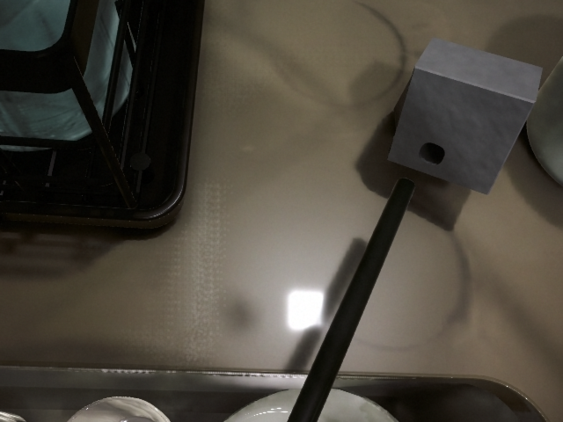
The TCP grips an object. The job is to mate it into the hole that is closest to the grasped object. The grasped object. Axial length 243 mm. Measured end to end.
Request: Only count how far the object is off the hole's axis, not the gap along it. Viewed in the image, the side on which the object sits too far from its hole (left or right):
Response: Left

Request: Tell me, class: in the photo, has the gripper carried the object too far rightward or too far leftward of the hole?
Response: It has carried it too far leftward.

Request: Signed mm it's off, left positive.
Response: 4.2 mm

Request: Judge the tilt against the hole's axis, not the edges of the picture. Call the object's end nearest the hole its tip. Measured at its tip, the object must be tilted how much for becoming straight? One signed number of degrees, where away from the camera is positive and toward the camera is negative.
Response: +3°

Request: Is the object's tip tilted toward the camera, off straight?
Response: Yes.

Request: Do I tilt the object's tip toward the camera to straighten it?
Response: No.
